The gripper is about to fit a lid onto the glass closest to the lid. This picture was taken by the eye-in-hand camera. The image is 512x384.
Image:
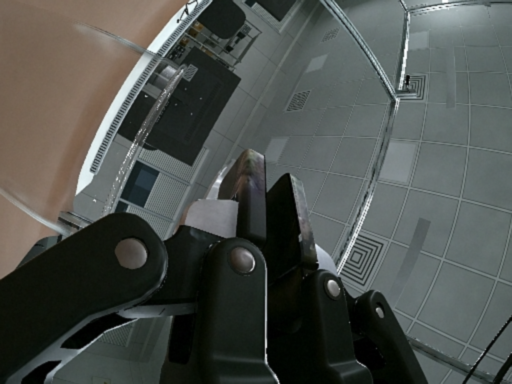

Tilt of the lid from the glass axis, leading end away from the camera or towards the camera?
Away

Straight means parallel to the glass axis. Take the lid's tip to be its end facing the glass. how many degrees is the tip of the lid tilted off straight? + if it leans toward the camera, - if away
-14°

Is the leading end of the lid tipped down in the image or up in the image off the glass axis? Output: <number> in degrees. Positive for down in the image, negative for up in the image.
1

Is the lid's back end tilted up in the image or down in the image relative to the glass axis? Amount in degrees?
1° up

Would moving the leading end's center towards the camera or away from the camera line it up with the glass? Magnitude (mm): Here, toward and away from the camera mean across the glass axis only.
Can't tell exactly from this view: somewhere between 9.0 mm towards and 7.0 mm away. I'd look again from closer, or from another side.

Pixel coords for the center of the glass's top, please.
[133, 156]

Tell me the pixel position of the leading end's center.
[195, 246]

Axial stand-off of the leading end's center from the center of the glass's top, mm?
47.8 mm

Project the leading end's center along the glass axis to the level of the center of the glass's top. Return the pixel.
[109, 213]
